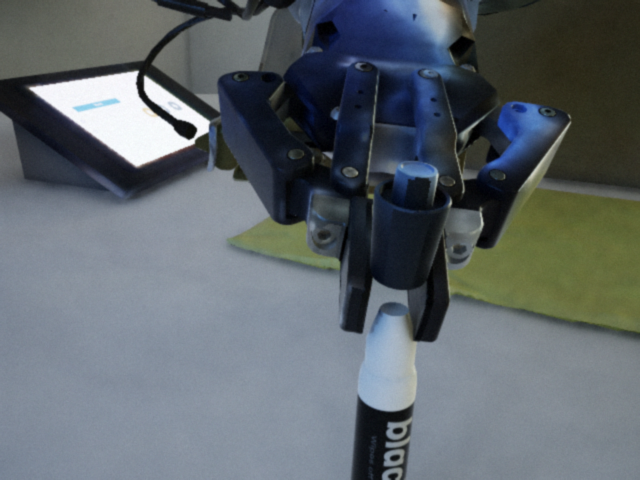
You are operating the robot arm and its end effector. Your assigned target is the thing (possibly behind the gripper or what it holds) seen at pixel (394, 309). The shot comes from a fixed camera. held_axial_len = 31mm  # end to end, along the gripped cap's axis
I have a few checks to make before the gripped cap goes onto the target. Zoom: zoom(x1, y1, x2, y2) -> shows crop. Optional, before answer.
zoom(280, 120, 530, 370)
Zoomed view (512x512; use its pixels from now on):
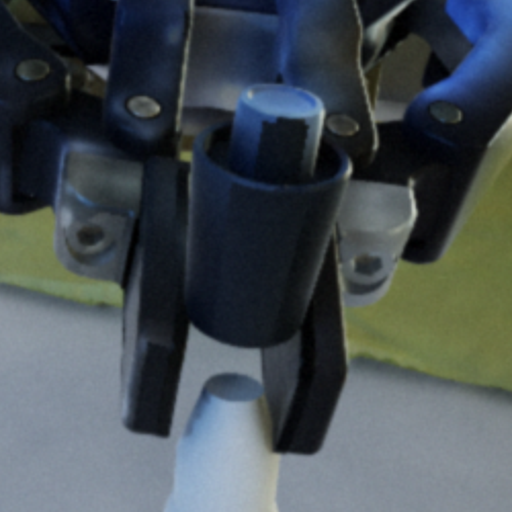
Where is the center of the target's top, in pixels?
(234, 387)
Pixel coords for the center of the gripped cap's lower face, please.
(242, 314)
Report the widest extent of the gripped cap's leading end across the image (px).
120
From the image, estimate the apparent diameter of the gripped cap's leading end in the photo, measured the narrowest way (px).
65
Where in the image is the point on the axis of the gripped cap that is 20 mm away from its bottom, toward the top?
(267, 179)
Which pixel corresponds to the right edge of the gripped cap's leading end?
(301, 324)
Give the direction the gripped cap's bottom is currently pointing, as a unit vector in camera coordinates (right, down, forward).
[-0.08, 0.85, 0.51]
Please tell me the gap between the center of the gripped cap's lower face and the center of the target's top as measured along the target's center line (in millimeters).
12.5
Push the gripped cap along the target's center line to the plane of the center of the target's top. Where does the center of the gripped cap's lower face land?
(234, 398)
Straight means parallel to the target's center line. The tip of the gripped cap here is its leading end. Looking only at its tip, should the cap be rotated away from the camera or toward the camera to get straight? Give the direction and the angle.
Toward the camera, 8°
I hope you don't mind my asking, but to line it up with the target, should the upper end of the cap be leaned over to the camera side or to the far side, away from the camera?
Far side
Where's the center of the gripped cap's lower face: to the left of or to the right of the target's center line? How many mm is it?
0.1 mm right
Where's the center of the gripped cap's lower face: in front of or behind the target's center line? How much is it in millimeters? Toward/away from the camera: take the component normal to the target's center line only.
3.0 mm in front
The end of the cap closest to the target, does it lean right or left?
It leans left.
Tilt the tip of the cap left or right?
Right
